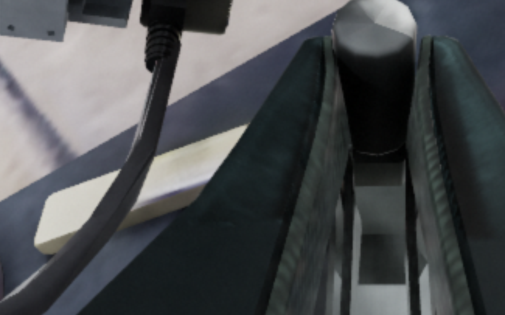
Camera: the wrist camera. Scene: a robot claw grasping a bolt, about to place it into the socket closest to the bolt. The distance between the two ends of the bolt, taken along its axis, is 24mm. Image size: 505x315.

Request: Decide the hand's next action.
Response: It's lined up and straight, so push it straight in.

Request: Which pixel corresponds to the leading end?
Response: (375,153)

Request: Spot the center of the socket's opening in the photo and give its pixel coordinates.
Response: (378,229)

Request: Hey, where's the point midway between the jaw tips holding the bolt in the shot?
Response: (373,85)

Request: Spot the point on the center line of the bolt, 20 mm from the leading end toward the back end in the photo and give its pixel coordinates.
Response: (376,46)

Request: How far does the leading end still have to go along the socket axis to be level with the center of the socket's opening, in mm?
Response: 15 mm

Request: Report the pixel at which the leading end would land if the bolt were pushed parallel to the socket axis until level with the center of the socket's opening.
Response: (377,219)
